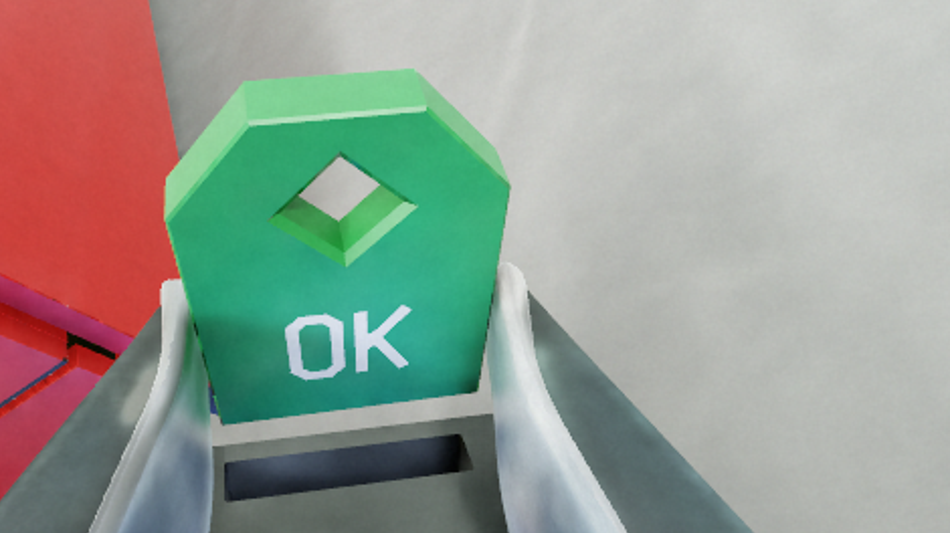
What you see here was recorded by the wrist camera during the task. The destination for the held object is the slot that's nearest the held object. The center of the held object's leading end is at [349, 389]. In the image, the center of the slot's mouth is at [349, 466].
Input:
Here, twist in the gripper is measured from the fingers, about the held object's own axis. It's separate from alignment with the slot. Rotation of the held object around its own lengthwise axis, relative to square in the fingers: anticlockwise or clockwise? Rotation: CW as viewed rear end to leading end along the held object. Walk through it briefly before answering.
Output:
Across its leading end, its midline runs from [220, 405] to [472, 373]
Square in the fingers, that would run from [220, 395] to [475, 383]
So it's rolled about 6° anticlockwise
Final answer: Anticlockwise

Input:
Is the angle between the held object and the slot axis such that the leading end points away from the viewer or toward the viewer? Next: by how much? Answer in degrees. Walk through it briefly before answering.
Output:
If it were straight, the held object would be seen about 52° from end-on
It's seen about 36° from end-on
Its rear end leans 52 - 36 = 16° toward the viewer, so its leading end points away from the viewer
Final answer: 16 degrees away

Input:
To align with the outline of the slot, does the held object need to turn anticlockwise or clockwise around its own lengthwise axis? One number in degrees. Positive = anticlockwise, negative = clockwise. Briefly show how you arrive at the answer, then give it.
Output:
Across its leading end, its midline runs from [220, 405] to [472, 373]
Matched to the slot, that would run from [220, 407] to [472, 372]
So it's rolled about 1° clockwise
Final answer: 1

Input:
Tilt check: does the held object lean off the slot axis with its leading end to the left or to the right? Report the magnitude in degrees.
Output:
1 degree right
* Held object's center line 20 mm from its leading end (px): [343, 270]
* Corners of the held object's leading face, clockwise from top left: [219, 385], [467, 354], [478, 393], [221, 427]
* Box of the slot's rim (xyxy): [224, 433, 474, 502]
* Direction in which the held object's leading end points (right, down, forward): [-0.02, 0.64, 0.77]
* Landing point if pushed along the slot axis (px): [351, 465]
